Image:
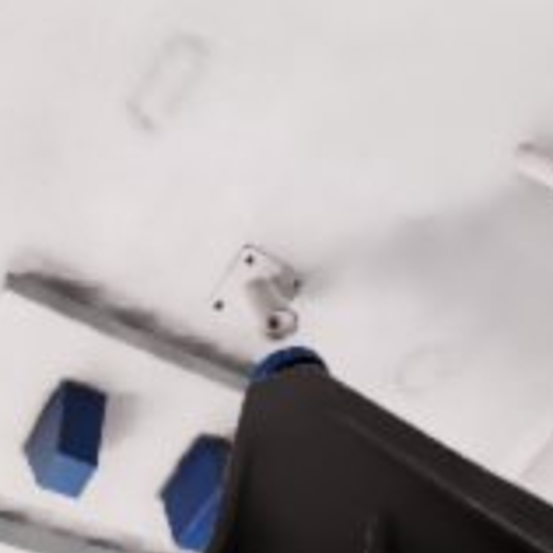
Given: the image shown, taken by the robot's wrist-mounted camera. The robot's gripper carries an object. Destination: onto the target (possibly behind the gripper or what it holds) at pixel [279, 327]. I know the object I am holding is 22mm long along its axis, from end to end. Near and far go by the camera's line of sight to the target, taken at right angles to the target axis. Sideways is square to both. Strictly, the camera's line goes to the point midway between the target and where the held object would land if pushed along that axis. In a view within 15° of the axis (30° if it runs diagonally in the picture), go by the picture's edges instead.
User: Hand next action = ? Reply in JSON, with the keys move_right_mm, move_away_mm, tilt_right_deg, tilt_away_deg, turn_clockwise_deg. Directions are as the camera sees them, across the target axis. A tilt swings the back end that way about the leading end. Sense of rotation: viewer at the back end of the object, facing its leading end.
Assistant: {"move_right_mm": 4.3, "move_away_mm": 4.9, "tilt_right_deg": 1, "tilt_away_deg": -4, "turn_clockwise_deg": 0}
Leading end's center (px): (286, 379)
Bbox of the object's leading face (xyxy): [246, 344, 324, 411]
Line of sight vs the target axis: 35°
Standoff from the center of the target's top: 21 mm
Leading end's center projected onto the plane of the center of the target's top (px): (250, 321)
